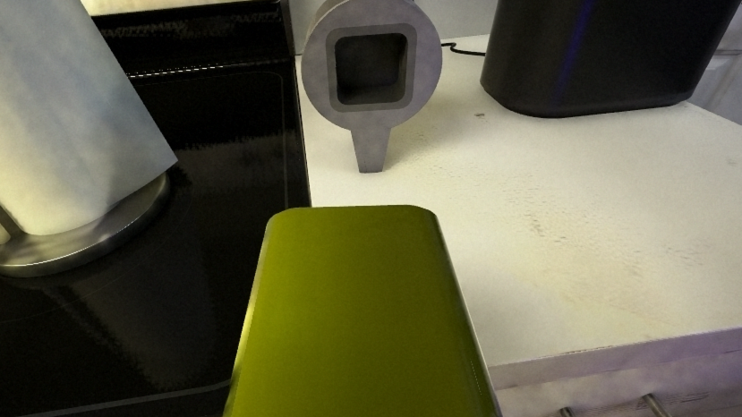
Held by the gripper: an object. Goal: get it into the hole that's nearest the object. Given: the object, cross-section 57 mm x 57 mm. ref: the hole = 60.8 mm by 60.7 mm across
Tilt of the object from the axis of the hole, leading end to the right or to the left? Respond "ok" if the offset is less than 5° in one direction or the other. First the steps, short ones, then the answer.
Leading end at x=352, y=257
30 mm back along its center line: x=355, y=336
If it were straight, that would be at x=356, y=335
The difference has a component of 1.3 px to the left
At about 3.27 px/mm, that's 1.3 / 3.27 = 0.4 mm
Its back end leans asin(0.4 / 30) = 1° that way, so its leading end points to the right
Final answer: ok

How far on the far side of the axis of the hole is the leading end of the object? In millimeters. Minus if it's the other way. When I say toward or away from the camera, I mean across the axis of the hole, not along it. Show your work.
Leading end at x=352, y=257, hole at x=370, y=71
Gap along the axis ≈ 208.6 mm
Pushed straight in, it lands at x=341, y=65
Its miss has a component of 10.9 px nearer to the camera
Scale that way ≈ 1.14 px/mm
Offset = 10.9 / 1.14 = 9.6 mm
Final answer: -9.6

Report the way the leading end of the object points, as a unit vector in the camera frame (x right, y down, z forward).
[0.03, -0.60, 0.80]

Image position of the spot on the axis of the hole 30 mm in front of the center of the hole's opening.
x=374, y=84
